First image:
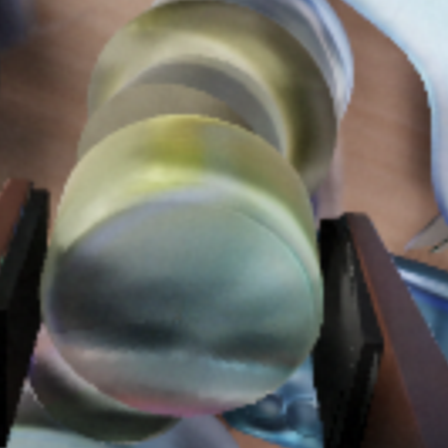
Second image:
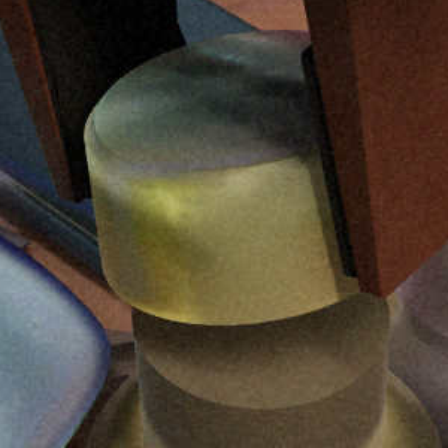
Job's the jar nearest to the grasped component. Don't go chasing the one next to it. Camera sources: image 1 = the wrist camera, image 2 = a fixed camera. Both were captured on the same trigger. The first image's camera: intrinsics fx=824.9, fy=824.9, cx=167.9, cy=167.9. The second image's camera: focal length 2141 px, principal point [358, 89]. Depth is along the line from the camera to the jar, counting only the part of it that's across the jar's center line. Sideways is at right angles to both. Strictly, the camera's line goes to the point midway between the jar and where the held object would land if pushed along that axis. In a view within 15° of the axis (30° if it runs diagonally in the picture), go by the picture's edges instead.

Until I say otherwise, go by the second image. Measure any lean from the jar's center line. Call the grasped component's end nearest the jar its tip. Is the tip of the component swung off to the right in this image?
Yes.

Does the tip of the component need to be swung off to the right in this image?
No.

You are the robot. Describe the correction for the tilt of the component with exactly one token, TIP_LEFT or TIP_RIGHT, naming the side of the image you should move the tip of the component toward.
TIP_LEFT

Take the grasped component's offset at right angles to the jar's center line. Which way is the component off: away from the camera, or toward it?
away

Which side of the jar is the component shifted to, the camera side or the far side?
The far side, 8.5 mm.

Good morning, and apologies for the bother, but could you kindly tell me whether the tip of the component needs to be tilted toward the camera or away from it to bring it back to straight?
Away
